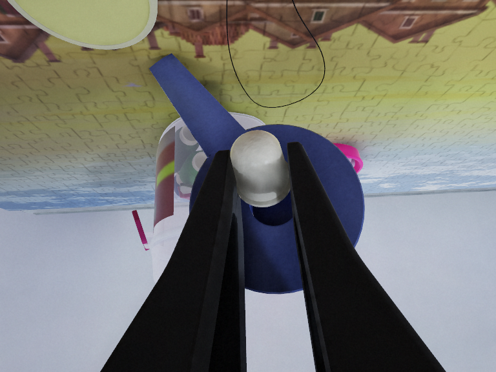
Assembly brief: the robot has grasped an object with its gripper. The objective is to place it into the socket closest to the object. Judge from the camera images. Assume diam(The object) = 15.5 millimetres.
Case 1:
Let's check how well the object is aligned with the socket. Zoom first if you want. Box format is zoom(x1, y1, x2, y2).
zoom(210, 110, 330, 230)
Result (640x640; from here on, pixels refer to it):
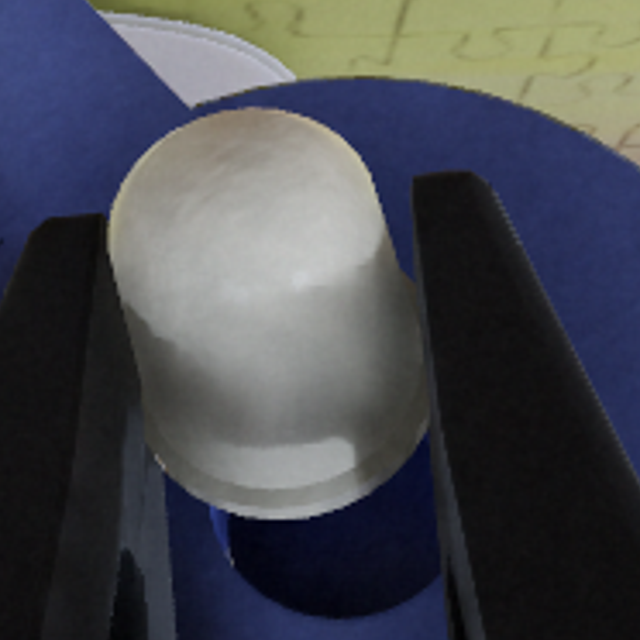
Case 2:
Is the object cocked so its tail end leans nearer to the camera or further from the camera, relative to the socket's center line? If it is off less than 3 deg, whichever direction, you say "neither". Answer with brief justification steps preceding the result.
Leading end at (284, 375)
10 mm back along its center line: (256, 281)
If it were straight, that would be at (266, 303)
The difference has a component of 24.7 px further from the camera
At about 20.6 px/mm, that's 24.7 / 20.6 = 1.2 mm
Its tail end leans asin(1.2 / 10) = 7° that way, so its leading end points nearer to the camera
Answer: further
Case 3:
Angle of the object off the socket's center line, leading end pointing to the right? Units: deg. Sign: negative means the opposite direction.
1
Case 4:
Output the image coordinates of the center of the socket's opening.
(339, 488)
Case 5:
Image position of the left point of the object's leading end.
(135, 410)
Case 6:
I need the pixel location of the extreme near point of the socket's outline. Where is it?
(368, 616)
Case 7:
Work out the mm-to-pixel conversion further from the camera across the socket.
15.1
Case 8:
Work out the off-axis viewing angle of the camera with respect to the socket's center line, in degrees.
15 deg
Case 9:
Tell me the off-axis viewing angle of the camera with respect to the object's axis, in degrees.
26 deg
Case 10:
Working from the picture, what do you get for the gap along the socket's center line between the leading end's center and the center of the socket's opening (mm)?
23.4 mm
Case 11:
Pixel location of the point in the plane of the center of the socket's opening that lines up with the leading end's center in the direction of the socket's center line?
(315, 493)
